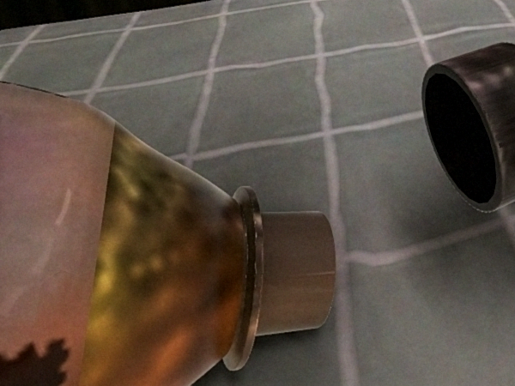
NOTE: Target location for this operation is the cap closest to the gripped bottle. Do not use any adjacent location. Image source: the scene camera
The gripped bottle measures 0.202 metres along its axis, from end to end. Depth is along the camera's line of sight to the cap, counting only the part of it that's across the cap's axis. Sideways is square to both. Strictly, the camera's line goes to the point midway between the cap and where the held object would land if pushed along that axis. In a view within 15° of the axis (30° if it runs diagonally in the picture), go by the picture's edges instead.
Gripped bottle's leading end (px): (317, 267)
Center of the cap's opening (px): (457, 137)
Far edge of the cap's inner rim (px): (436, 150)
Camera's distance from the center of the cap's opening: 11.2 cm
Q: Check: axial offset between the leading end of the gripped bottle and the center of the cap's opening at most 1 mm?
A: No
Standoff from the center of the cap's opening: 32.2 mm
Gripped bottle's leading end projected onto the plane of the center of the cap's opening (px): (453, 204)
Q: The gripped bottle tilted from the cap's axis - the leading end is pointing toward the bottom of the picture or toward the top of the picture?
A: Down
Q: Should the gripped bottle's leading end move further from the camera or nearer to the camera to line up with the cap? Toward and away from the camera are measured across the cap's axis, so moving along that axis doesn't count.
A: Nearer
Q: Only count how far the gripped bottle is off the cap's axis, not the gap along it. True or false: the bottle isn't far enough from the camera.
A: False
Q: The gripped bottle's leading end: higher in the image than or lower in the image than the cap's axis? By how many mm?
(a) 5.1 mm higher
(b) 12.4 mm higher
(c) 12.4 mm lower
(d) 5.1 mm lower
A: c
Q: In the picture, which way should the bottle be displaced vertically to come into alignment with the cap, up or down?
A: Up
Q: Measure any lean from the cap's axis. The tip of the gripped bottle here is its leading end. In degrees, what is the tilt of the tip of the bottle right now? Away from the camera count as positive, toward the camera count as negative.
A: +14°
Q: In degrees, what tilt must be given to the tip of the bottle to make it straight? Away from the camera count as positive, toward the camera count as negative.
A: -14°
